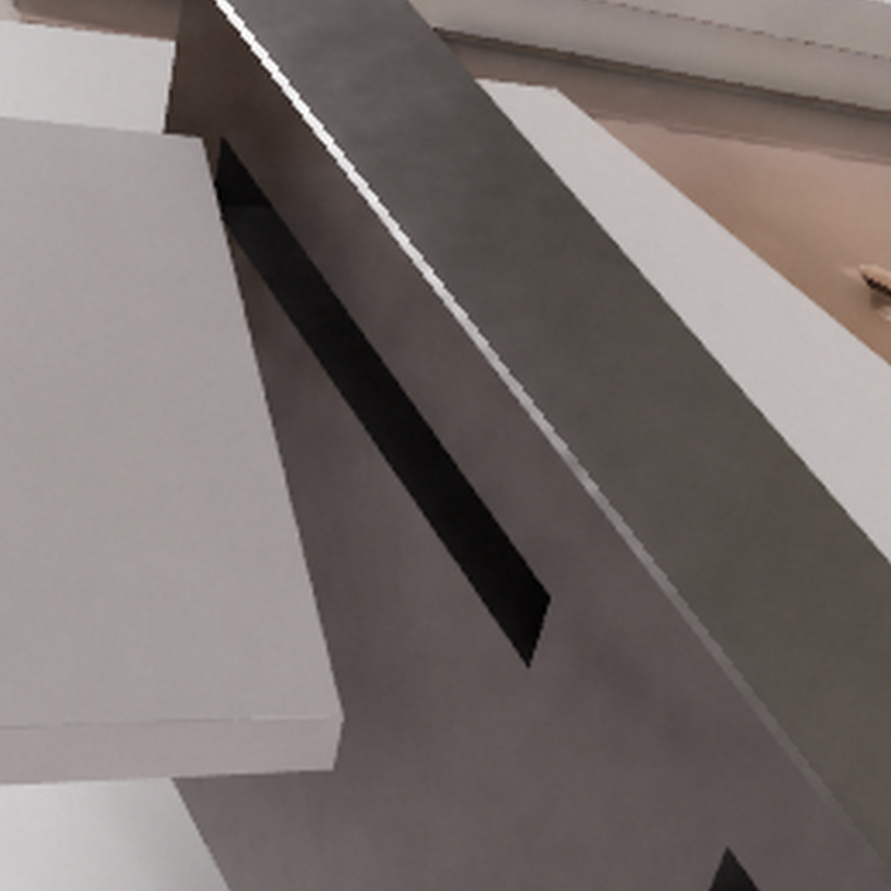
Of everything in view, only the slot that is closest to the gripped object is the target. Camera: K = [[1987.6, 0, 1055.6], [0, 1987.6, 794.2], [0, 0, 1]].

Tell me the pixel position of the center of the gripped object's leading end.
(261, 423)
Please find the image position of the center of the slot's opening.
(362, 378)
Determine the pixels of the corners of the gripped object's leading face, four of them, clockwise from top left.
(202, 137), (343, 714), (332, 769), (196, 195)
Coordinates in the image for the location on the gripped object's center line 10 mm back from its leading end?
(88, 416)
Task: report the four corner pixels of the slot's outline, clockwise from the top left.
(222, 135), (551, 597), (529, 669), (211, 203)
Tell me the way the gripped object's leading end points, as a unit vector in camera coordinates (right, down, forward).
[0.85, -0.06, 0.52]
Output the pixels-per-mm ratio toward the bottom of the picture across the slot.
15.3
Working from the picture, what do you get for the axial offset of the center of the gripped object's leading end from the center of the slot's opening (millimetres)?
8 mm
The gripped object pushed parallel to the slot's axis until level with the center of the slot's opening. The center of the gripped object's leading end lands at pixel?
(375, 423)
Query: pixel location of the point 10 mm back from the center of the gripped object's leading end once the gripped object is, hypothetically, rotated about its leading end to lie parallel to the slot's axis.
(96, 423)
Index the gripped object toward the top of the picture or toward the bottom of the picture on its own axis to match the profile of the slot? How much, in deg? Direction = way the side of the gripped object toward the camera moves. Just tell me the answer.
up, 8°
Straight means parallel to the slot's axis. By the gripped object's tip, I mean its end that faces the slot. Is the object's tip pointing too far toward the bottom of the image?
Yes
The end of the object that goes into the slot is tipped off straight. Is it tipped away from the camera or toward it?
toward
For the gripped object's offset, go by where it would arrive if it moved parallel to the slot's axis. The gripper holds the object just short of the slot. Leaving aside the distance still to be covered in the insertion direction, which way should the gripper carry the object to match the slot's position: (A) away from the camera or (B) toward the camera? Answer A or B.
A
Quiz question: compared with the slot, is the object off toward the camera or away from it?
Toward it
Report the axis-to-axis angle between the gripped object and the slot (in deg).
12°
